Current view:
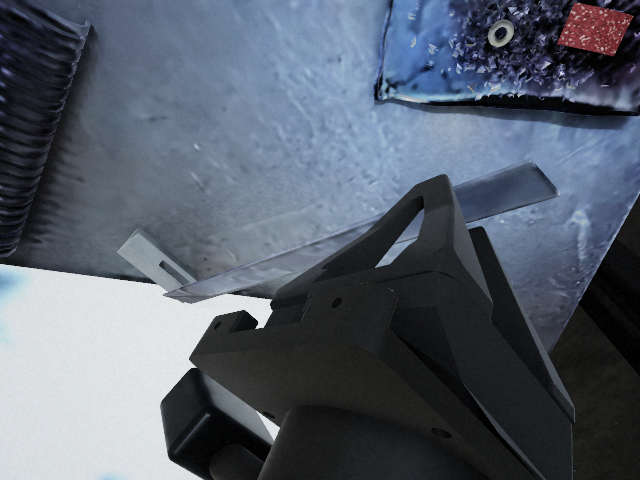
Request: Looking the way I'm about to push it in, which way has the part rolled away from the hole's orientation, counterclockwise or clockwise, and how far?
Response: Counterclockwise, 22°.
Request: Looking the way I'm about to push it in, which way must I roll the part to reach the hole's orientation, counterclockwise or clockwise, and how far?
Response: Clockwise, 22°.
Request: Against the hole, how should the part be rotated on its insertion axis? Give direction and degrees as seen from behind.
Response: Clockwise 22°
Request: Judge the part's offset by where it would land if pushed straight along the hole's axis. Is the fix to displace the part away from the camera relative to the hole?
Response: Yes
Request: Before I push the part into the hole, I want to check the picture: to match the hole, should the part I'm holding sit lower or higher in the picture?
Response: higher
